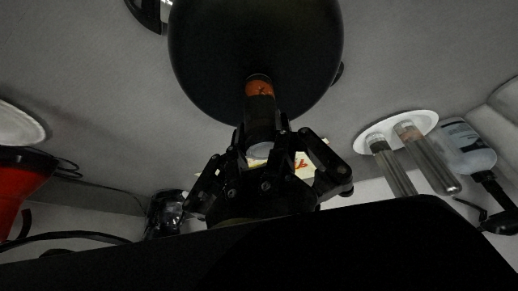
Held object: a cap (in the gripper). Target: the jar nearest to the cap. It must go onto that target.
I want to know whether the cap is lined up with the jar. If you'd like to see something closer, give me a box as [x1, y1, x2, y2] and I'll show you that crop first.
[230, 100, 330, 200]
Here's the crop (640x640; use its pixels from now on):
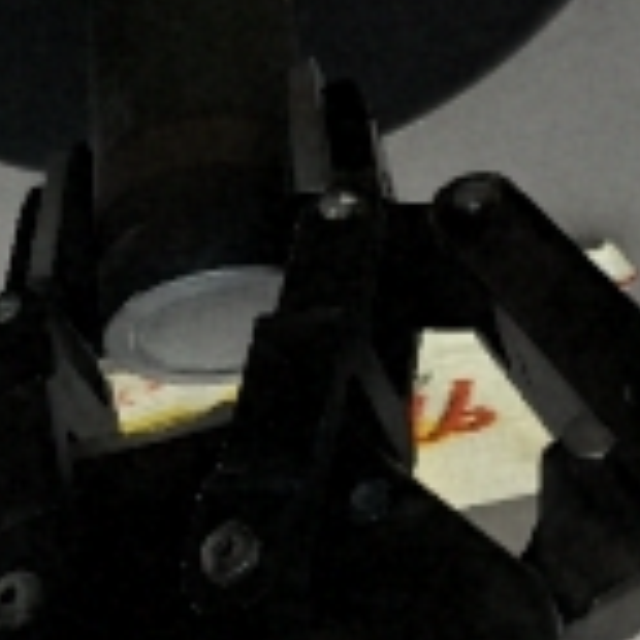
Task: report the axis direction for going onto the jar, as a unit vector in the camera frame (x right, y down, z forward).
[-0.07, -0.83, 0.56]
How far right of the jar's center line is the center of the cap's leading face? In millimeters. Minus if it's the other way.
0.0
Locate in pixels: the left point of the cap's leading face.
[98, 283]
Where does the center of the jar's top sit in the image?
[212, 239]
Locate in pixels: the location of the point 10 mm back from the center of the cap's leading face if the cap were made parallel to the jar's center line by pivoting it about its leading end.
[221, 316]
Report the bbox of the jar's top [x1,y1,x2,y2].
[95, 161, 328, 305]
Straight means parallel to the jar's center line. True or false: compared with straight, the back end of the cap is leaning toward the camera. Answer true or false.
false
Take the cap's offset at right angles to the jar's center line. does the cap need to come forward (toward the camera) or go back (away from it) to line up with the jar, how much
forward, 2.3 mm
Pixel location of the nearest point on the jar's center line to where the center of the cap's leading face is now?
[214, 259]
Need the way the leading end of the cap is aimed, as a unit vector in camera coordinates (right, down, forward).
[-0.12, -0.87, 0.48]
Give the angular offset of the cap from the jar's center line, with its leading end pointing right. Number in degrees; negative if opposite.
-2.3
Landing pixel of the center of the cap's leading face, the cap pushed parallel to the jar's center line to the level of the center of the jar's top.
[213, 247]
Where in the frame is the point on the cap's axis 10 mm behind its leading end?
[223, 319]
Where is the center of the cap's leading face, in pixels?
[215, 267]
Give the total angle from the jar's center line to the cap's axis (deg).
5.8°
